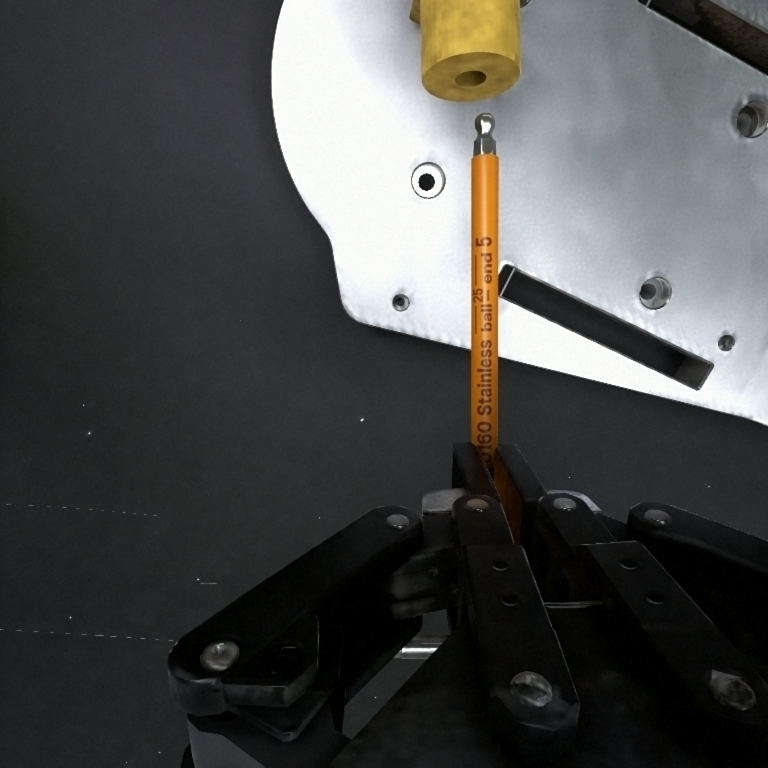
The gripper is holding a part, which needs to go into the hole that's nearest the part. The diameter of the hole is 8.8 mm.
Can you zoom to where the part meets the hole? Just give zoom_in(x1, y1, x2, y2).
zoom_in(410, 30, 600, 220)
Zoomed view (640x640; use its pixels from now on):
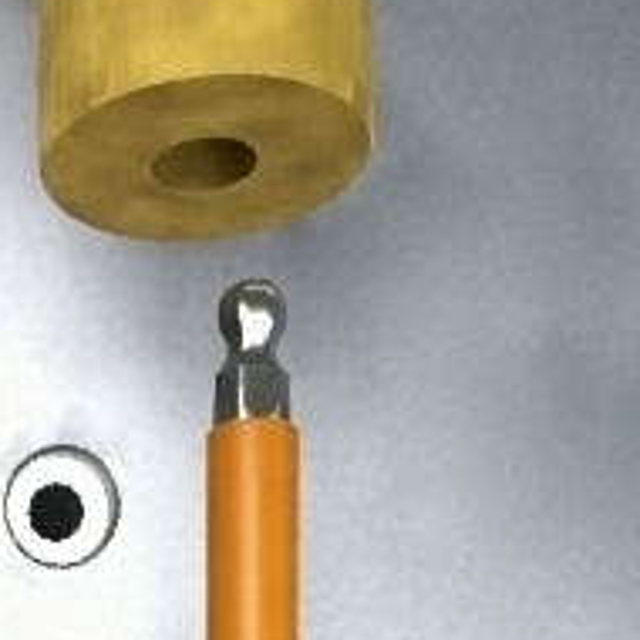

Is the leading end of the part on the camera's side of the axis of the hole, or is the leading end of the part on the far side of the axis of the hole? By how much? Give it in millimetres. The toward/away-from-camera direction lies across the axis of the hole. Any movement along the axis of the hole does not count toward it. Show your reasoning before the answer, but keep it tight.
Leading end at (252, 286), hole at (204, 164)
Gap along the axis ≈ 10.6 mm
Pushed straight in, it lands at (250, 159)
Its miss has a component of 0.4 px towards the camera
Scale that way ≈ 6.03 px/mm
Offset = 0.4 / 6.03 = 0.1 mm
So: camera's side, 0.1 mm

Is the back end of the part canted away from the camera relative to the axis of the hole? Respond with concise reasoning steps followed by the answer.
If it were straight, the part would be seen about 66° from end-on
It's seen about 70° from end-on
Its back end leans 70 - 66 = 4° away from the camera, so its leading end points towards the camera
So: yes
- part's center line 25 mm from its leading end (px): (252, 591)
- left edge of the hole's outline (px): (151, 170)
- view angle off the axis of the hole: 63 degrees
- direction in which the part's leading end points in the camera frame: [-0.01, -1.00, -0.08]
